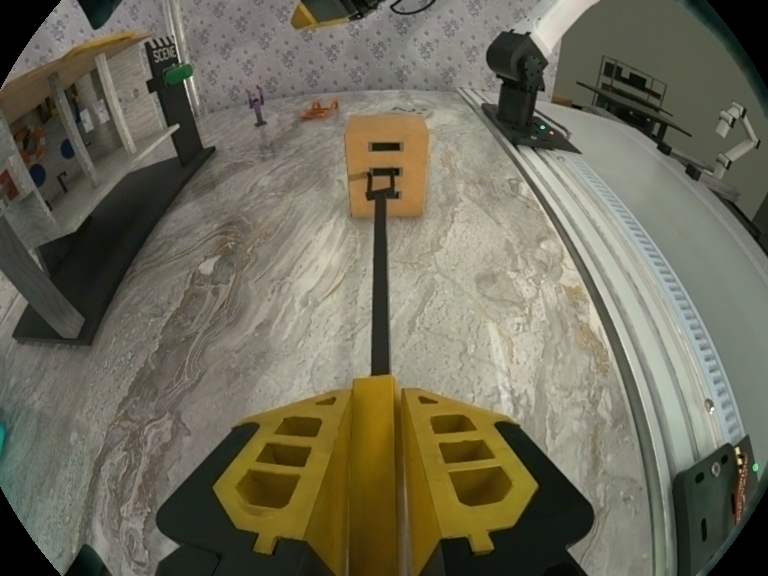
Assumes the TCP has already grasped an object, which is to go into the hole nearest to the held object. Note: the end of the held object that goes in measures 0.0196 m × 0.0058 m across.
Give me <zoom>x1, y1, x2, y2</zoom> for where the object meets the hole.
<zoom>330, 150, 430, 250</zoom>
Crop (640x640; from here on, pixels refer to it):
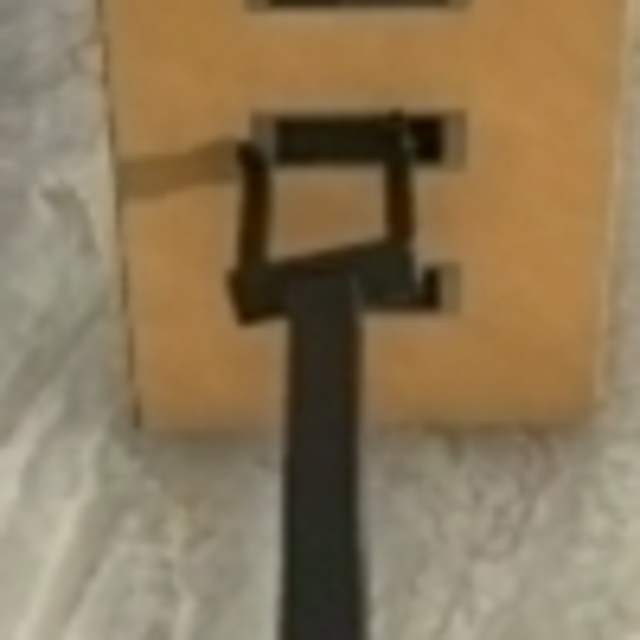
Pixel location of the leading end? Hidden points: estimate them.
[324, 143]
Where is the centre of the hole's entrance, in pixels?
[358, 140]
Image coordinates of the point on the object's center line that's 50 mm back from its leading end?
[324, 373]
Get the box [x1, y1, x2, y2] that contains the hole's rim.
[270, 115, 446, 166]
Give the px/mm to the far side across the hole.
7.5
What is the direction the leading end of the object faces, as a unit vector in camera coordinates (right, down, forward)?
[-0.01, -0.75, 0.66]
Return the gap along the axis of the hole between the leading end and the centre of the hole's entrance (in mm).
0 mm
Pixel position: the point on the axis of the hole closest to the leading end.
[358, 142]
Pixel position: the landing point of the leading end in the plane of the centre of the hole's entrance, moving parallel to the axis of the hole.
[324, 141]
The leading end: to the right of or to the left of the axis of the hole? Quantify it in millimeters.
Left, 4 mm
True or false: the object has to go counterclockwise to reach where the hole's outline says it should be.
False.
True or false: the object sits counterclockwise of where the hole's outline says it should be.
True.
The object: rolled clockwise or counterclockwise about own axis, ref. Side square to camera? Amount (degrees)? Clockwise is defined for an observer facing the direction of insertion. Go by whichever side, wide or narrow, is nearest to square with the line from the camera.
Counterclockwise, 13.0 deg
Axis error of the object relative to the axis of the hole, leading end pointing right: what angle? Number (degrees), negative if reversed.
0.0
